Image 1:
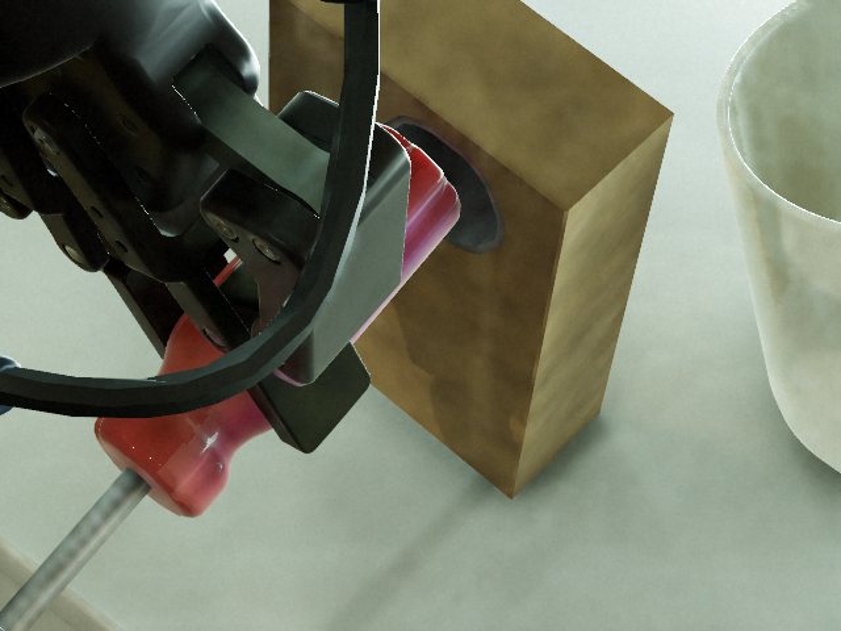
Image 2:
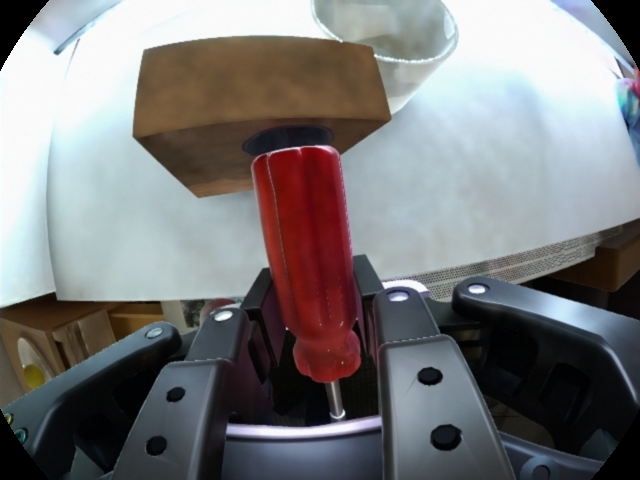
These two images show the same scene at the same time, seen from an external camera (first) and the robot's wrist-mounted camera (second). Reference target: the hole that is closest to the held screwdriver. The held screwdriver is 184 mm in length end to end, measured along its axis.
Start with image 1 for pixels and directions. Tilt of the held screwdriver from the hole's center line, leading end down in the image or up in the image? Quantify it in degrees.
up, 7°

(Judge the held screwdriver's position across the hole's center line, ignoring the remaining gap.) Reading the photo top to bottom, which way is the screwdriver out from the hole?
Toward the top

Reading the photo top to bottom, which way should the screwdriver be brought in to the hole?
Toward the bottom

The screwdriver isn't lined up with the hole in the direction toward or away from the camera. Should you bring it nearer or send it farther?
Farther

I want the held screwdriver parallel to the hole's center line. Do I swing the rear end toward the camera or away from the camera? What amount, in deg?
toward, 8°

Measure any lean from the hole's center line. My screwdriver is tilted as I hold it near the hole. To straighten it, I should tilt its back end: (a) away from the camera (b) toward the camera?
b
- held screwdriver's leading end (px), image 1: (413, 163)
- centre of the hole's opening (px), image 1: (440, 186)
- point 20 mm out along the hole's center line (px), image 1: (377, 241)
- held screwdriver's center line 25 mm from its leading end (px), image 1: (337, 249)
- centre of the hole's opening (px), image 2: (288, 143)
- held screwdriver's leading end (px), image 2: (293, 150)
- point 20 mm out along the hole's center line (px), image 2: (295, 192)
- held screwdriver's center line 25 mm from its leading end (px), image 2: (304, 223)
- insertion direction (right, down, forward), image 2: [-0.14, -0.99, -0.07]
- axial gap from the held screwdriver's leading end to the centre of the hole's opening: 0.0076 m
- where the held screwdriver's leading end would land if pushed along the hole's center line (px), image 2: (291, 129)
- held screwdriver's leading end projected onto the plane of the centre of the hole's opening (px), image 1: (437, 142)

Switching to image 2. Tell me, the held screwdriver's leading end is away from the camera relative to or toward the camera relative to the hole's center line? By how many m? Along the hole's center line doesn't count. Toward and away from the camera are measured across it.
toward, 0.0142 m

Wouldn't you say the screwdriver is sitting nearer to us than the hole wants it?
Yes
